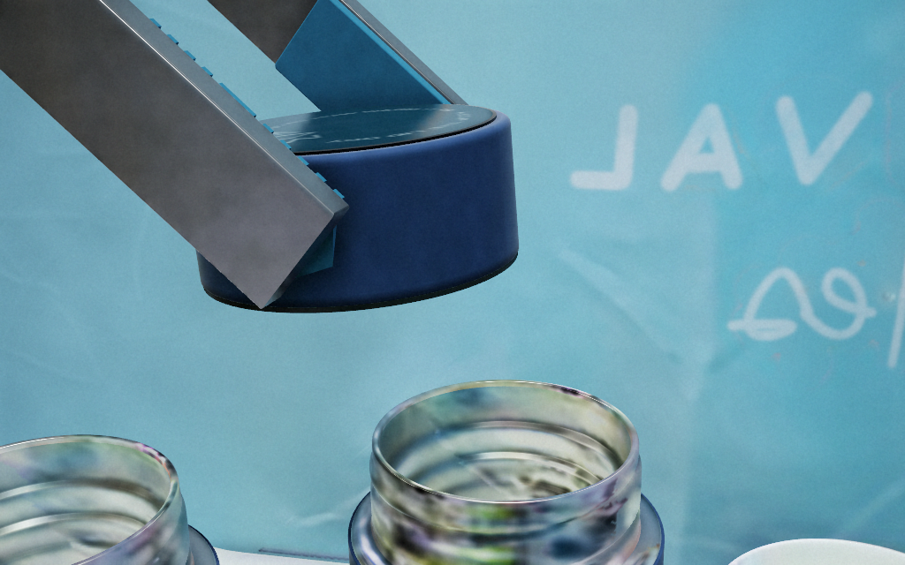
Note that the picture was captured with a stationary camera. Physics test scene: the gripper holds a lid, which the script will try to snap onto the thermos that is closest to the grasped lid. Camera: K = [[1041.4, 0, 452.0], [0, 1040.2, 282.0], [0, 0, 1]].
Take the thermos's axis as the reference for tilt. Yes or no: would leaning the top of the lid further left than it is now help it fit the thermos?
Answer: no

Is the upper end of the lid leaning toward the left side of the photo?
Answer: Yes

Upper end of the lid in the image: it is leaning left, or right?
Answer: left

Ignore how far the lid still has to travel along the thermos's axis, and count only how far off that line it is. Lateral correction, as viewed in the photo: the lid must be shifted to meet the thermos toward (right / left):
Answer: Right

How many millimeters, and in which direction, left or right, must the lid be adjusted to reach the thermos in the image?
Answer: 27.4 mm, right

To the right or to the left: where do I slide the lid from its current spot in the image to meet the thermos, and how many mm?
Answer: To the right, 27.4 mm

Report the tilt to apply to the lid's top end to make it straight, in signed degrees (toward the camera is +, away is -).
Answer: +3°

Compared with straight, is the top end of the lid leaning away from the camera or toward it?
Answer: Away

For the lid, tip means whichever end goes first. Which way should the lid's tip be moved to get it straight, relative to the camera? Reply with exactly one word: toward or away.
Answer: away

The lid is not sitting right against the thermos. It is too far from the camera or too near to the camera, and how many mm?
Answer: Too far from the camera, by 16.8 mm.
